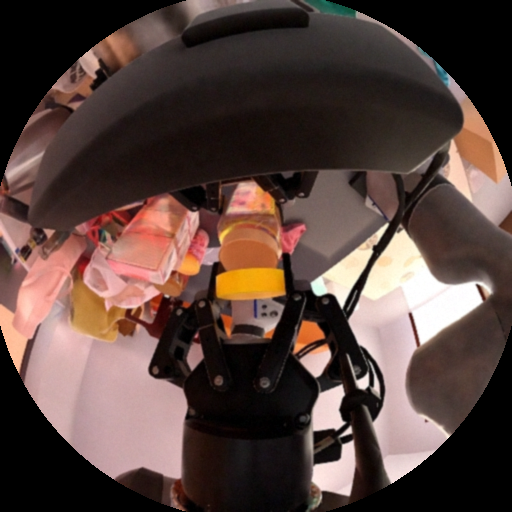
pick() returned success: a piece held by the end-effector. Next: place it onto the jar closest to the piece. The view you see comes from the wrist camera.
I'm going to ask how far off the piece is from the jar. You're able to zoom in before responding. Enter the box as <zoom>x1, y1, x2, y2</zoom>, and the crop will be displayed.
<zoom>190, 230, 330, 370</zoom>
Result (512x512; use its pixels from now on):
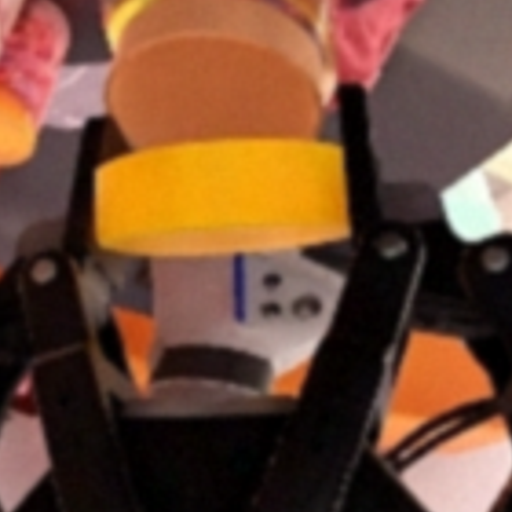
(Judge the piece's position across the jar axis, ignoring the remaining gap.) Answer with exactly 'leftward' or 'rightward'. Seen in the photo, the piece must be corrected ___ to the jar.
leftward
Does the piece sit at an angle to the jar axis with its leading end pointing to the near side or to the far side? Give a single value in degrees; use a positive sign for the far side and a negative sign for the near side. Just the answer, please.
-23
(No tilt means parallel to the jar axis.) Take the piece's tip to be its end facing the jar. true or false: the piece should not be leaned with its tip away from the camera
false
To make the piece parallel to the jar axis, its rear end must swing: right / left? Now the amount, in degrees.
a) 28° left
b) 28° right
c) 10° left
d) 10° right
c
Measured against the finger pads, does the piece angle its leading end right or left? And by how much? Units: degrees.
0°
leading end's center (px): (226, 172)
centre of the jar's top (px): (212, 113)
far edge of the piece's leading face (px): (214, 195)
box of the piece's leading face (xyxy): [96, 139, 357, 195]
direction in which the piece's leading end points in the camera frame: [-0.07, -0.95, 0.31]
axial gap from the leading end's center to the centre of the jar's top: 17.4 mm
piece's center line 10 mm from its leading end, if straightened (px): (222, 210)
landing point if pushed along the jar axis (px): (232, 114)
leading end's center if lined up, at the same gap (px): (204, 172)
